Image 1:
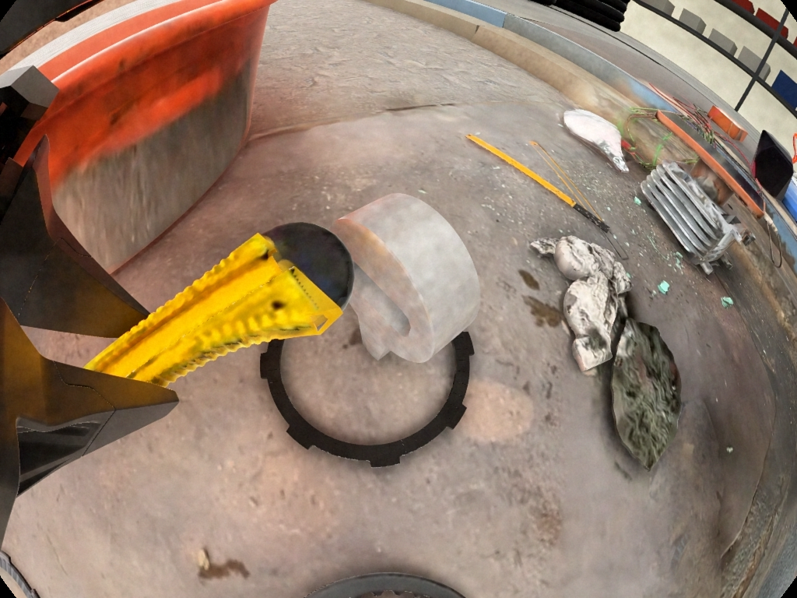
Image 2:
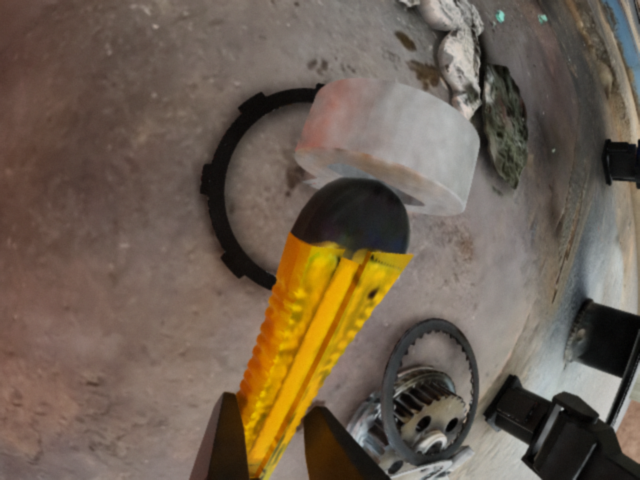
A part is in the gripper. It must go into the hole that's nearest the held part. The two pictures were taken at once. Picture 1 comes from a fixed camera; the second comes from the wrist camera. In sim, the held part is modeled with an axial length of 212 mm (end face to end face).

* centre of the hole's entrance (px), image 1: (373, 295)
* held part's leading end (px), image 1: (344, 248)
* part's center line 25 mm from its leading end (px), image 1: (286, 281)
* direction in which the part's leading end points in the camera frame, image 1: [0.79, -0.51, 0.33]
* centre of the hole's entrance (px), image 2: (377, 186)
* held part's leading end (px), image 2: (381, 184)
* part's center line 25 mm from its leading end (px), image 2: (349, 258)
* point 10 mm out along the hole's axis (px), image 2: (370, 210)
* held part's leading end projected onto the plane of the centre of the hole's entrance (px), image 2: (385, 170)
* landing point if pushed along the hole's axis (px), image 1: (354, 242)
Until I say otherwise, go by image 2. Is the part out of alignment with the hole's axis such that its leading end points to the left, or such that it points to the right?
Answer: right
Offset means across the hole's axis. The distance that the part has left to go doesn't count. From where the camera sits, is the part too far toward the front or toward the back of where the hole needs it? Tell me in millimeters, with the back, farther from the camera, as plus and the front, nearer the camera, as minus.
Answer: -24.5 mm
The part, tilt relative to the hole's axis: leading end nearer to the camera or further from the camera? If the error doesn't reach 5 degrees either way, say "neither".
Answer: neither
